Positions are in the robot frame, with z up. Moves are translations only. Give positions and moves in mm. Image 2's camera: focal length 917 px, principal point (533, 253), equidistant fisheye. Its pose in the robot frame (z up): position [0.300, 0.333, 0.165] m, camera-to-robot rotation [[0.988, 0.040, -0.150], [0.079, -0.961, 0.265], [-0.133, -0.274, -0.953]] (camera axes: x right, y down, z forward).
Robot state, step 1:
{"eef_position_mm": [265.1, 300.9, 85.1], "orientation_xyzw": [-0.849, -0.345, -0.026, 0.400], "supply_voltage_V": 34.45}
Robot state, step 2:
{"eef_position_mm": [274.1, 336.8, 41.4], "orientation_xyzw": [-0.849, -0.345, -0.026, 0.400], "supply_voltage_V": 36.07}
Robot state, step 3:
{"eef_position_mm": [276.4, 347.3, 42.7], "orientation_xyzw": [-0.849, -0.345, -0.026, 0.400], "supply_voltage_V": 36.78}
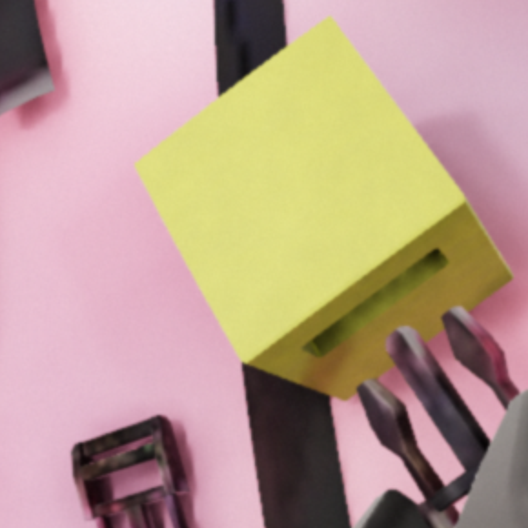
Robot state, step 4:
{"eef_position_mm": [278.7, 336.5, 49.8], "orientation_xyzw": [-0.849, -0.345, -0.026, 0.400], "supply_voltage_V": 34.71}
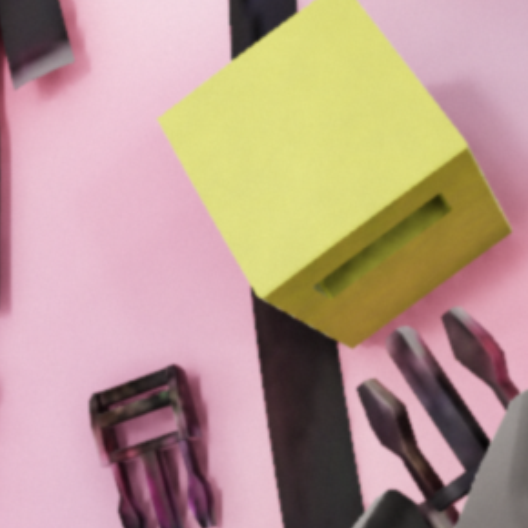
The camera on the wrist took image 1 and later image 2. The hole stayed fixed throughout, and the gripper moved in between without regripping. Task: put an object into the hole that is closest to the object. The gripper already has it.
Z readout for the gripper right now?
49.8 mm
